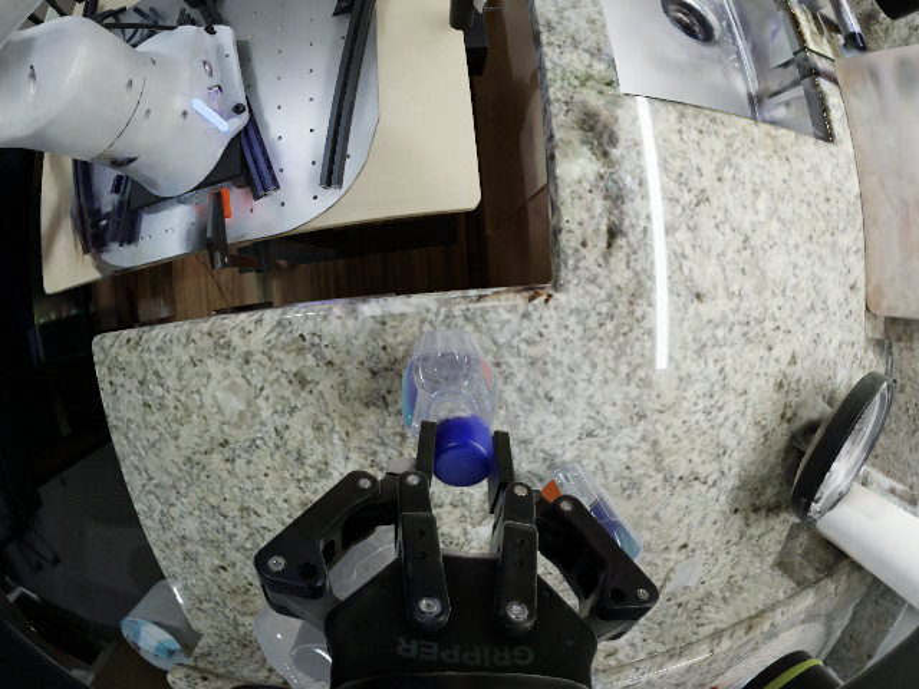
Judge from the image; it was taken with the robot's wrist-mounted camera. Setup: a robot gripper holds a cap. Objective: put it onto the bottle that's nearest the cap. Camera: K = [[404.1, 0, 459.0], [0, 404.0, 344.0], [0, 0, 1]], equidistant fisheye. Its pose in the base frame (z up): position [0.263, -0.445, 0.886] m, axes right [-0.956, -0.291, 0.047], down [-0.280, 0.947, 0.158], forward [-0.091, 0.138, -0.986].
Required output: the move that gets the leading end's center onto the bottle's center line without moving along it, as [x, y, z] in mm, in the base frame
[4.4, 0.8, 0.0]
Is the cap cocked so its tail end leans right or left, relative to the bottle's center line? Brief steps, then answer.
Leading end at [461, 436]
20 mm back along its center line: [461, 462]
If it were straight, that would be at [463, 453]
The difference has a component of 3.3 px left
At about 2.17 px/mm, that's 3.3 / 2.17 = 1.5 mm
Its tail end leans asin(1.5 / 20) = 4° that way, so its leading end points right
Answer: Left
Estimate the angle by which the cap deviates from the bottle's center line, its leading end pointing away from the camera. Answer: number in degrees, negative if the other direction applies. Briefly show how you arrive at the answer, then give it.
Leading end at [461, 436]
20 mm back along its center line: [461, 462]
If it were straight, that would be at [463, 453]
The difference has a component of 10.0 px away from the camera
At about 1.93 px/mm, that's 10.0 / 1.93 = 5.2 mm
Its tail end leans asin(5.2 / 20) = 15° that way, so its leading end points toward the camera
Answer: -15
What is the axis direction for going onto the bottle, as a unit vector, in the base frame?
[0.00, 0.00, -1.00]
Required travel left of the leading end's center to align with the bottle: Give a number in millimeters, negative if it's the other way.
4.4
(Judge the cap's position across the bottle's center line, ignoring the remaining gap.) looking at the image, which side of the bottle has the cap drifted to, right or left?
right
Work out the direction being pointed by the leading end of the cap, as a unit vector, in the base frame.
[0.03, -0.27, -0.96]
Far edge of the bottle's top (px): [454, 448]
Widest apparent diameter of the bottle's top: 48 px
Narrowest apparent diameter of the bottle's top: 44 px
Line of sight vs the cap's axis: 38°
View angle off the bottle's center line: 21°
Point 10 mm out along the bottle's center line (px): [452, 434]
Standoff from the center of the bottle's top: 12.7 mm
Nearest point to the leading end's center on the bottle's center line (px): [452, 435]
